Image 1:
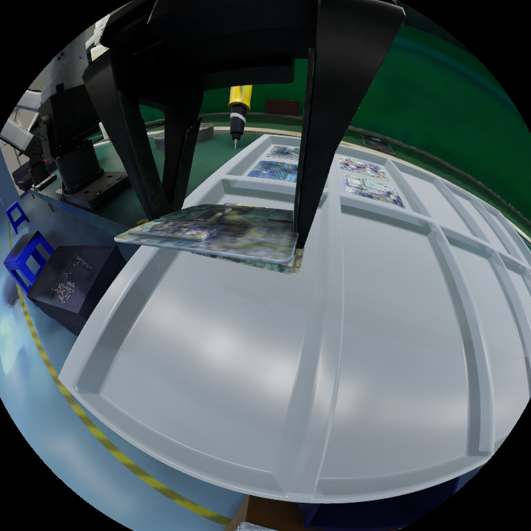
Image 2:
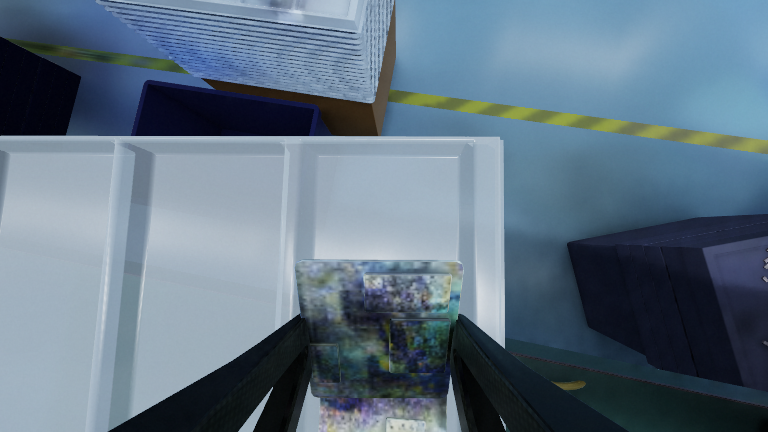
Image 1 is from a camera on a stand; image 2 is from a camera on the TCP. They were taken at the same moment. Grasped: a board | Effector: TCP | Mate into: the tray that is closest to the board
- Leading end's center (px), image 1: (225, 221)
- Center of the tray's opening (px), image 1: (232, 259)
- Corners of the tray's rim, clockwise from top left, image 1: (220, 177), (329, 192), (286, 496), (71, 388)
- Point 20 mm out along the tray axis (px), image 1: (227, 225)
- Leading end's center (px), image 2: (379, 335)
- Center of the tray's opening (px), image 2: (381, 314)
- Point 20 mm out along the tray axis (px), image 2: (377, 332)
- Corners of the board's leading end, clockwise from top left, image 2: (294, 258), (464, 259), (447, 396), (312, 395)
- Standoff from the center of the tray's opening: 21.4 mm
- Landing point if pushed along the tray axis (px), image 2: (382, 315)
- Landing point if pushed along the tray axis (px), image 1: (230, 258)
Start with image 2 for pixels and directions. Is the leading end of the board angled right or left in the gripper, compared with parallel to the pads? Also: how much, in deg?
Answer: Unclear from this view: probably between 6° left and 29° right. I'd look again from closer, or from another side.
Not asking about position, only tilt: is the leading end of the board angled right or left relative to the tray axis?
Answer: Left
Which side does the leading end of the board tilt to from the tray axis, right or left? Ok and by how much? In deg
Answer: Left, 7°
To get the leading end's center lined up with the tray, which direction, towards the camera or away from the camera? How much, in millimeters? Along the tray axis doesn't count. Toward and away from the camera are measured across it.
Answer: Towards, 0.4 mm
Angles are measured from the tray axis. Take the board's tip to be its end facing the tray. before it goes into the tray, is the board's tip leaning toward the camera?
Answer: yes
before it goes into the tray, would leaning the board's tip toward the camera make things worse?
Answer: yes
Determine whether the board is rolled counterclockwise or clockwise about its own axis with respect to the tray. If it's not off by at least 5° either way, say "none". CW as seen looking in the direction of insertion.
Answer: none
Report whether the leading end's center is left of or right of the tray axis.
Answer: Right
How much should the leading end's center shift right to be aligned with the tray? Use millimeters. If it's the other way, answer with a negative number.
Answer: -0.9
